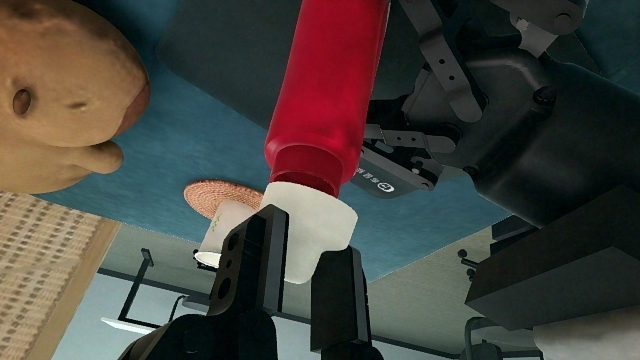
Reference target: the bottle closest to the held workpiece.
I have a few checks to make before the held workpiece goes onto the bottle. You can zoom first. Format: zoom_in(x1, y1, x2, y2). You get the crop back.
zoom_in(230, 150, 390, 310)
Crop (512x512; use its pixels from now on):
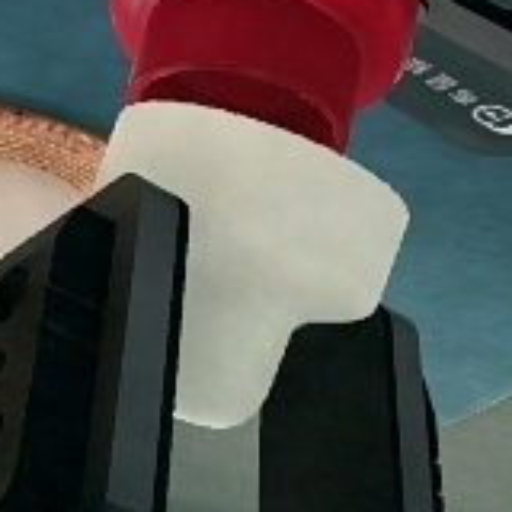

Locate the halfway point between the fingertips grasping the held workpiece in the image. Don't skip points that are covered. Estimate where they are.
[228, 322]

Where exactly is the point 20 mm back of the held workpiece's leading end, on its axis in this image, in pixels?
[208, 318]

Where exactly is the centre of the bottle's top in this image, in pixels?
[236, 125]

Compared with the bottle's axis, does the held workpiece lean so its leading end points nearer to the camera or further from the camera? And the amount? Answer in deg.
11° nearer

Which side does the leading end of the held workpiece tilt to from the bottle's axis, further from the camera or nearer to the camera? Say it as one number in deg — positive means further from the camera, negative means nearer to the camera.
-11

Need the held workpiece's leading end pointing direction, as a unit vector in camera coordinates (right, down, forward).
[0.33, -0.89, 0.32]

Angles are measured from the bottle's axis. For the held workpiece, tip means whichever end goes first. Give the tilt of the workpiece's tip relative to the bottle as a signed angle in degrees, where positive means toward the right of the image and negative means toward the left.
+8°

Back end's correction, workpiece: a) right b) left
a

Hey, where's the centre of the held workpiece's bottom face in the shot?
[263, 169]

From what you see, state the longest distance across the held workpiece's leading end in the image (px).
307

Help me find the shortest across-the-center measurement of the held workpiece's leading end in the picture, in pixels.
80

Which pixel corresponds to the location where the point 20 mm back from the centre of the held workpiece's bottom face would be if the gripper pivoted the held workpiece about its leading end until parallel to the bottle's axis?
[232, 317]

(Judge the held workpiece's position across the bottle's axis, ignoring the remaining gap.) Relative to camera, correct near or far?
Far

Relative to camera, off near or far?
Near

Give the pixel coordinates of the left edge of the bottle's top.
[123, 100]

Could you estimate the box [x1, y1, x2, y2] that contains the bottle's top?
[124, 61, 349, 179]

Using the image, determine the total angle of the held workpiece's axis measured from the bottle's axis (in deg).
14
